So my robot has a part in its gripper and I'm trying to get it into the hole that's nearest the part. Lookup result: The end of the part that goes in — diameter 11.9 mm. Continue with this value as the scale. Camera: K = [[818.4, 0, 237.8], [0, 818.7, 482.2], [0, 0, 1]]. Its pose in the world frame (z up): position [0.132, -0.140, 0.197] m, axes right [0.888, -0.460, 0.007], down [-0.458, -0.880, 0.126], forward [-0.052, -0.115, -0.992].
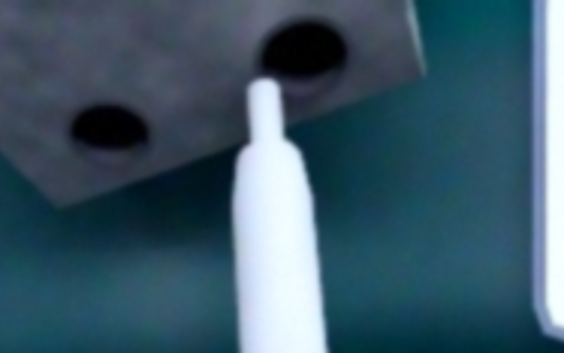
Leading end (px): (263, 92)
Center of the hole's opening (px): (303, 60)
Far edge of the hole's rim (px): (305, 95)
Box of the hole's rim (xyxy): [260, 22, 347, 95]
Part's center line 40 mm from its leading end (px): (279, 308)
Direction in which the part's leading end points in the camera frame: [-0.04, -0.94, 0.35]
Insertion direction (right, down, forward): [-0.04, -0.93, 0.37]
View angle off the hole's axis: 42 deg
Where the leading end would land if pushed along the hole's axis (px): (262, 76)

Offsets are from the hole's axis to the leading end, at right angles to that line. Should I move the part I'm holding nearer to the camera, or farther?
I should move it nearer.

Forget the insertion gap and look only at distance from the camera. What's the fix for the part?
Move it toward the camera.

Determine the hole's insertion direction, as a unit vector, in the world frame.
[0.37, 0.80, -0.48]

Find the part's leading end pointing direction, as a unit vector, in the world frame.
[0.37, 0.81, -0.46]

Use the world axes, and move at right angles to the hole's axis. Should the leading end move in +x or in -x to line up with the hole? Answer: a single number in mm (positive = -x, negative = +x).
-6.4

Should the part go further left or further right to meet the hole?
right

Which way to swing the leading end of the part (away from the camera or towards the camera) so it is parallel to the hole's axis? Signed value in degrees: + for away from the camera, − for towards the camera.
1

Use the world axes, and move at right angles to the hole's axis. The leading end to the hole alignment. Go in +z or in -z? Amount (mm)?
+z, 2.4 mm

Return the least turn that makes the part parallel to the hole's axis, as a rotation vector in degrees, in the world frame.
[-1, 1, 0]
